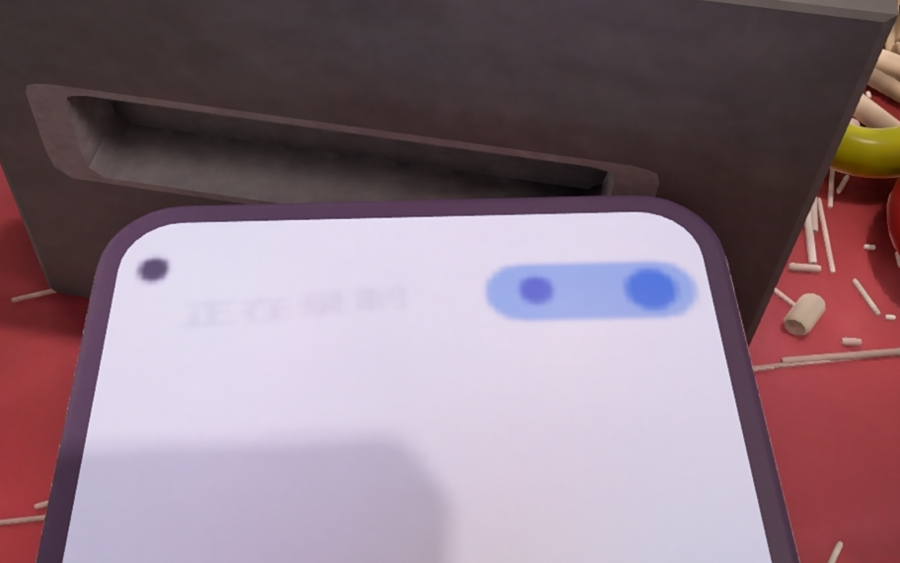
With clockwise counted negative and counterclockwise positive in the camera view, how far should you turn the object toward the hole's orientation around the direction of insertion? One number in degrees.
-2°
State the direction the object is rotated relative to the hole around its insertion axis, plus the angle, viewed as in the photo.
counterclockwise, 2°
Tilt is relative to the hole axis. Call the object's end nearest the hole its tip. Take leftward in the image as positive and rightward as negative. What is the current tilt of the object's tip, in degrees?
11°
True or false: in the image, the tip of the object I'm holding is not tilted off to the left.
False
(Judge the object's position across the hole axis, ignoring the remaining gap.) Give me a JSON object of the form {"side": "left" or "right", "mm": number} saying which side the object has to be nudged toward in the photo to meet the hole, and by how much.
{"side": "left", "mm": 11.9}
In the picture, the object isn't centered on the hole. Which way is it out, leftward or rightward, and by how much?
Rightward, 11.9 mm
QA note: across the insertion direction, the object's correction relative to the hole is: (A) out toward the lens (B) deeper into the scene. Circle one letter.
B
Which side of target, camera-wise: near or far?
Near.
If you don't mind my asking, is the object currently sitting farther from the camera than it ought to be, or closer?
closer
